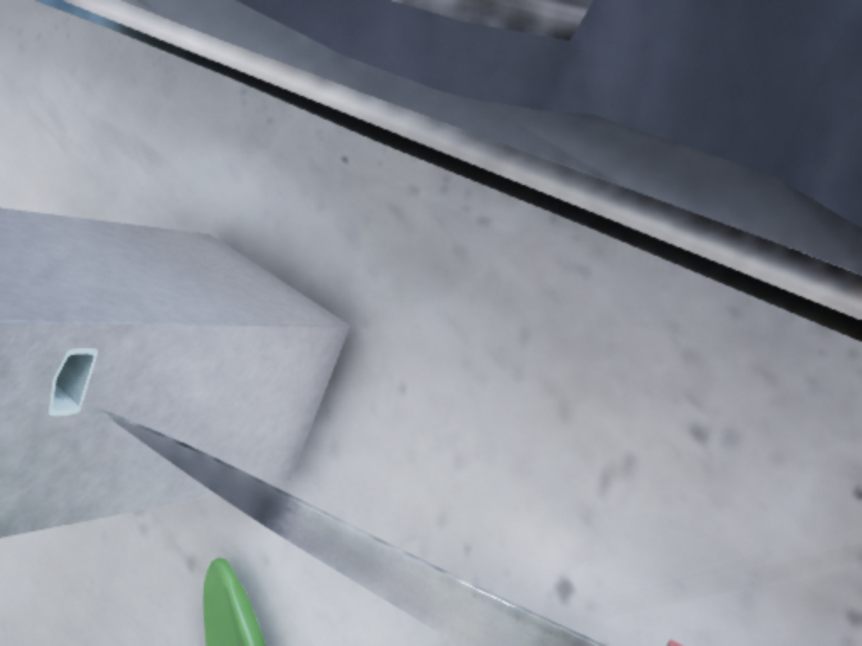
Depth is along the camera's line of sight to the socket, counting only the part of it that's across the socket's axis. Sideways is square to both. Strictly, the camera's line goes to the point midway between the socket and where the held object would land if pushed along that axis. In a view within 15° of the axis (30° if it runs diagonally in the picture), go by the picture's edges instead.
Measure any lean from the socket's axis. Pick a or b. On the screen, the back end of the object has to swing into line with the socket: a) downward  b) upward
a
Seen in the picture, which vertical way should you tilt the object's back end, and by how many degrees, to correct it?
Down, 12°
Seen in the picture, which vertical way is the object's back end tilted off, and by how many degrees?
Up, 12°
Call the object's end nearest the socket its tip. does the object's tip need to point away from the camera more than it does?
yes
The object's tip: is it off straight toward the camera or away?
Toward, by 15°.
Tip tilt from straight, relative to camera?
15° toward the camera.
